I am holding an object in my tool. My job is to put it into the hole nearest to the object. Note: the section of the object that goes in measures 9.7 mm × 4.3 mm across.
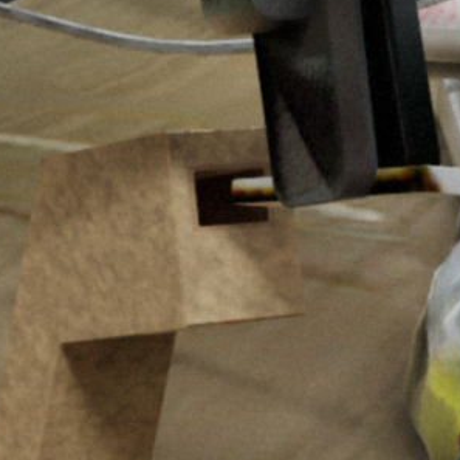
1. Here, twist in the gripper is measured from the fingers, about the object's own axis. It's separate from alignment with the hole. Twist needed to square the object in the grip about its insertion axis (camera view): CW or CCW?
CCW
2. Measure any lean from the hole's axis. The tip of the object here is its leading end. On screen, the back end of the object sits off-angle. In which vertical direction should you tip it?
Up
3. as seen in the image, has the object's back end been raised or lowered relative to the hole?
it's been lowered.
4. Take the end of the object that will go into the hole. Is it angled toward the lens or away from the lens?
Away from the lens
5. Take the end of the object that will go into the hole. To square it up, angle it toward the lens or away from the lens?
Toward the lens
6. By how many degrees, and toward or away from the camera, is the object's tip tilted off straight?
2 degrees, away from the camera.
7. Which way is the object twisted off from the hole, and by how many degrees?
Clockwise, 6°
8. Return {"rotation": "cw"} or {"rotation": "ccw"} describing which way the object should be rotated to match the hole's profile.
{"rotation": "ccw"}
